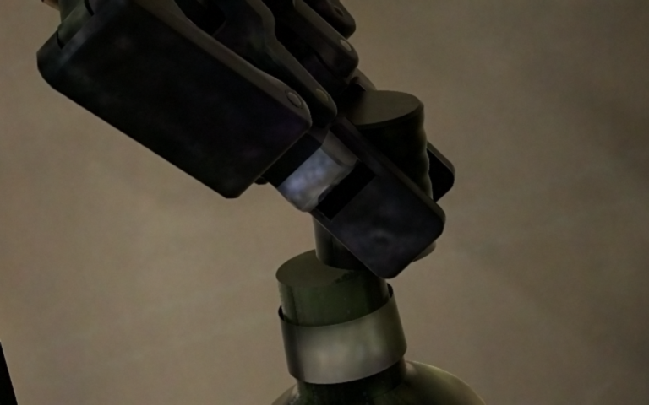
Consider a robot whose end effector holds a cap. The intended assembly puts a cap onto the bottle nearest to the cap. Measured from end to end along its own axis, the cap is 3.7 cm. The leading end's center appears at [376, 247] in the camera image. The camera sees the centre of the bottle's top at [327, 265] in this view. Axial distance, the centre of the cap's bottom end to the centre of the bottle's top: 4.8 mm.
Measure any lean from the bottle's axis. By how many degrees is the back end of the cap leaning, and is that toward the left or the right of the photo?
5.2°, toward the right.
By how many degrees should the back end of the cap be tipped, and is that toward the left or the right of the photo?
5.2°, toward the left.
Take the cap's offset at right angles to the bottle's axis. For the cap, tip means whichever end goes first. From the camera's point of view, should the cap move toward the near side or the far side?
Toward the far side.
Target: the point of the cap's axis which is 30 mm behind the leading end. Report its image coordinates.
[364, 135]
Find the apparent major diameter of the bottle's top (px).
105 px
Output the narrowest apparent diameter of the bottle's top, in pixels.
38 px
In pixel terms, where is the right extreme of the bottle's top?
[380, 254]
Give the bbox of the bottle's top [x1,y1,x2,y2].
[276, 243, 380, 287]
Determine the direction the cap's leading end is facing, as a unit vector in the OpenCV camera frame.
[0.11, 0.94, 0.33]
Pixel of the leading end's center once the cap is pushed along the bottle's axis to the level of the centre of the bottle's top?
[380, 265]
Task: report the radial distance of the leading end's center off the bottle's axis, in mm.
15.1 mm
